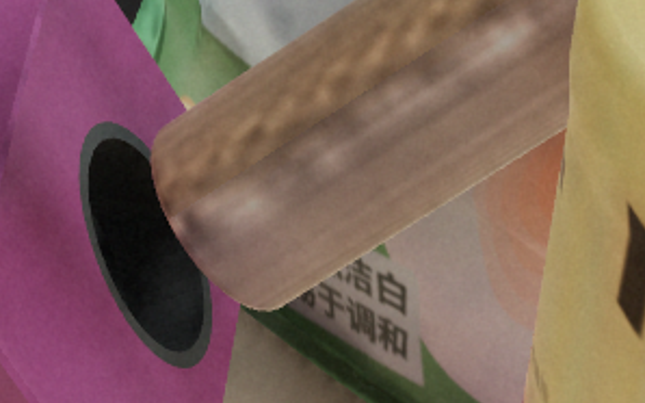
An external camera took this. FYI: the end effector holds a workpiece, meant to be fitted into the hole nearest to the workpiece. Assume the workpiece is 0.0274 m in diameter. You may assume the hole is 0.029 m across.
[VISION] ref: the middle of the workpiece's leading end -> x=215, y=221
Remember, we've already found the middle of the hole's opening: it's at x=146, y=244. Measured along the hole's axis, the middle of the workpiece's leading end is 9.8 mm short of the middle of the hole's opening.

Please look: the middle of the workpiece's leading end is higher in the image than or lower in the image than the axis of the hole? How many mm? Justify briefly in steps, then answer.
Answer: Leading end at x=215, y=221, hole at x=146, y=244
Gap along the axis ≈ 9.8 mm
Pushed straight in, it lands at x=149, y=246
Its miss has a component of 2.4 px toward the bottom of the picture
Scale that way ≈ 7.79 px/mm
Offset = 2.4 / 7.79 = 0.3 mm
Answer: lower, 0.3 mm
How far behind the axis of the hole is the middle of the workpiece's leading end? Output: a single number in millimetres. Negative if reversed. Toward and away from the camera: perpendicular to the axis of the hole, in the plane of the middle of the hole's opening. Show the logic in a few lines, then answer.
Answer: Leading end at x=215, y=221, hole at x=146, y=244
Gap along the axis ≈ 9.8 mm
Pushed straight in, it lands at x=149, y=246
Its miss has a component of 1.3 px away from the viewer
Scale that way ≈ 3.06 px/mm
Offset = 1.3 / 3.06 = 0.4 mm
Answer: 0.4
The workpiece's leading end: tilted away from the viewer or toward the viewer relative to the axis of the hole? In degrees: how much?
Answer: away, 3 degrees
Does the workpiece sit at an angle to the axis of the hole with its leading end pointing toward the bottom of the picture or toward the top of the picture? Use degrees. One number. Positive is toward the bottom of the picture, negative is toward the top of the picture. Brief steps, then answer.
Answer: Leading end at x=215, y=221
30 mm back along its center line: x=399, y=102
If it were straight, that would be at x=423, y=142
The difference has a component of 45.6 px toward the top of the picture
At about 8.03 px/mm, that's 45.6 / 8.03 = 5.7 mm
Its rear end leans asin(5.7 / 30) = 11° that way, so its leading end points toward the bottom of the picture
Answer: 11
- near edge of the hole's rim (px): x=104, y=260
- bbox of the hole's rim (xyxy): [88, 137, 203, 352]
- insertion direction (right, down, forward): [-0.86, 0.32, 0.39]
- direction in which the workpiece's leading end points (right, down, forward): [-0.76, 0.48, 0.43]
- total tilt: 11 degrees
